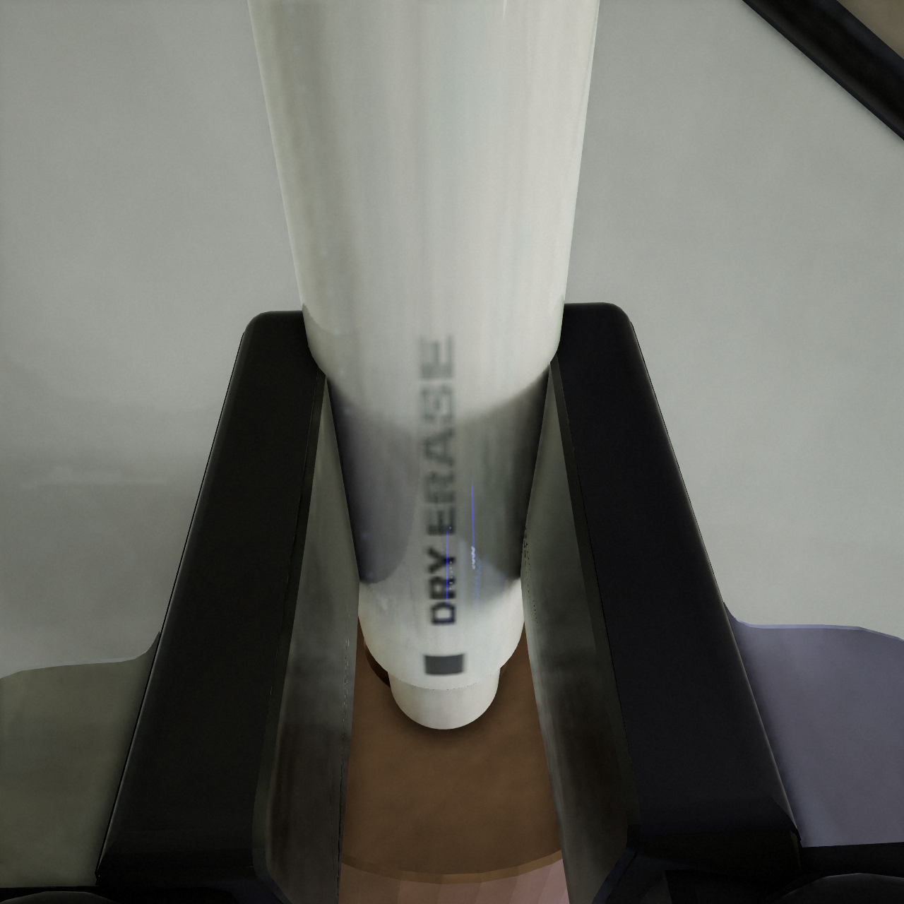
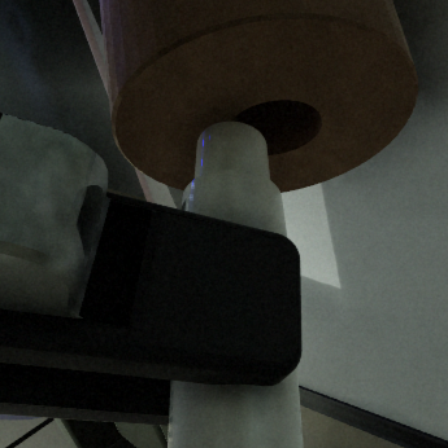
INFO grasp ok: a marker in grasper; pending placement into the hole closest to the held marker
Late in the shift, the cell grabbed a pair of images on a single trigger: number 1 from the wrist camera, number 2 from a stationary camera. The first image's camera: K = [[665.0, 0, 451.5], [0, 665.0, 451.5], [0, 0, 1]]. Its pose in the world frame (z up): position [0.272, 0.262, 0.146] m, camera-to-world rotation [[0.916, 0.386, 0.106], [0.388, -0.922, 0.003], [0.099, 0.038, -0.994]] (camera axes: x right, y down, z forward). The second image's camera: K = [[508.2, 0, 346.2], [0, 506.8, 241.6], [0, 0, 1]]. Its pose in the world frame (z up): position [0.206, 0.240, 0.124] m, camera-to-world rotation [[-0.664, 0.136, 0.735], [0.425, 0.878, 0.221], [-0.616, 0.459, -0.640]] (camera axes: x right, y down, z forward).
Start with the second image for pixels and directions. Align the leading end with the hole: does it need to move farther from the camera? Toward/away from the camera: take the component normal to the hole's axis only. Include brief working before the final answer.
The second image: leading end at (232, 143), hole at (274, 130)
The first image: leading end at (444, 680), hole at (436, 643)
Let g be the gap along the axis, d the offset away from the second image's camera, and s the offset to the right in the second image
s ≈ -8.8 mm
In the second image it looks 1.0 mm out along the axis: 0.84 g + 0.53 d + 0.03 s = 1.0
In the first image it looks 1.7 mm across the axis (right is positive): 0.81 d - 0.59 s = 1.7
Solving: g = 4.2 mm, d = -4.3 mm
Answer: yes
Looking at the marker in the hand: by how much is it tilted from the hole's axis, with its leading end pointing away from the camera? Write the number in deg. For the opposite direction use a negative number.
+13
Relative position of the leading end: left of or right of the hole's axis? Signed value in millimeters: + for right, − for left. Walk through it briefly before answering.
Leading end at (232, 143), hole at (274, 130)
Gap along the axis ≈ 4.2 mm
Pushed straight in, it lands at (229, 125)
Its miss has a component of 44.0 px left
Scale that way ≈ 4.97 px/mm
Offset = 44.0 / 4.97 = 8.9 mm
Answer: -8.9
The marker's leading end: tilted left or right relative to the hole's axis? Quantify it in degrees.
right, 6 degrees
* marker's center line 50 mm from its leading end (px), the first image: (434, 332)
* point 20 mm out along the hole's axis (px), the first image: (456, 529)
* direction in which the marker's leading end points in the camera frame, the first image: [0.01, 0.74, 0.68]
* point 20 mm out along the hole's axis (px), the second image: (293, 216)
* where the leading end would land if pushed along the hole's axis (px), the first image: (440, 702)
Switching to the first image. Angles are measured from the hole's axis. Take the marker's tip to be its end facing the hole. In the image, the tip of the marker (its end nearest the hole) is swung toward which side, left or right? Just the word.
right
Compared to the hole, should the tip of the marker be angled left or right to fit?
Left.
